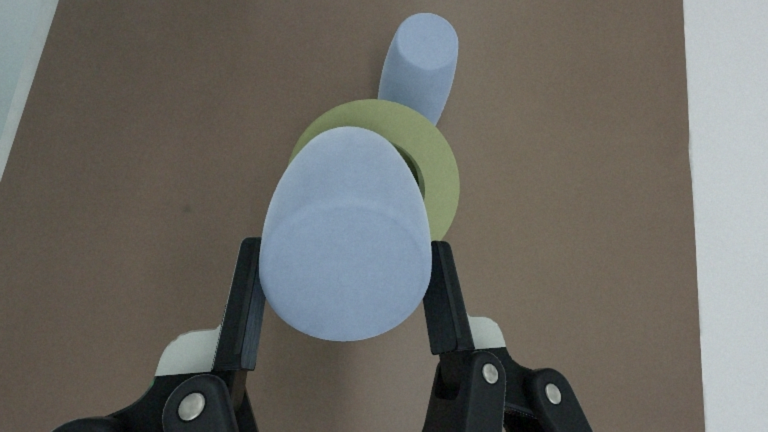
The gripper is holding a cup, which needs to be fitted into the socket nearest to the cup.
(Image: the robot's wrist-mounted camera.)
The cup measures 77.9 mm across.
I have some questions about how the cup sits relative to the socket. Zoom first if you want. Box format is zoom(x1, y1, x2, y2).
zoom(170, 50, 480, 360)
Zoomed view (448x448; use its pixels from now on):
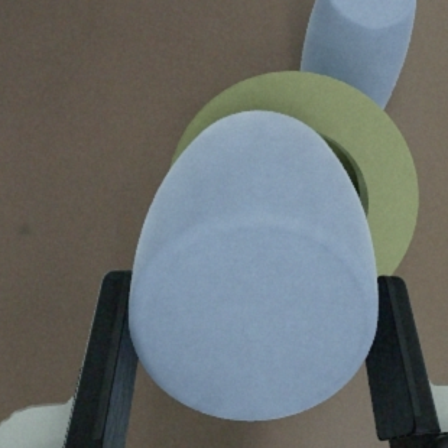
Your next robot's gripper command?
Swing the cup's back end 6° left and 8° up in the image, pivoting on its leading end. Move the cup 13.6 mm right and 6.9 mm down in the image. Then slide it straight in.
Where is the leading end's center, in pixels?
(262, 197)
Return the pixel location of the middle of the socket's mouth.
(292, 206)
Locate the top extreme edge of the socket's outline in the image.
(292, 127)
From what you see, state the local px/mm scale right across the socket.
1.9
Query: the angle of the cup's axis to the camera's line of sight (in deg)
16°
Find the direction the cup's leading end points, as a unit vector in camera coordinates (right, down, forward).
[-0.11, -0.38, 0.92]
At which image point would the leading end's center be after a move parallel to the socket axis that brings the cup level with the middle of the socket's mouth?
(266, 193)
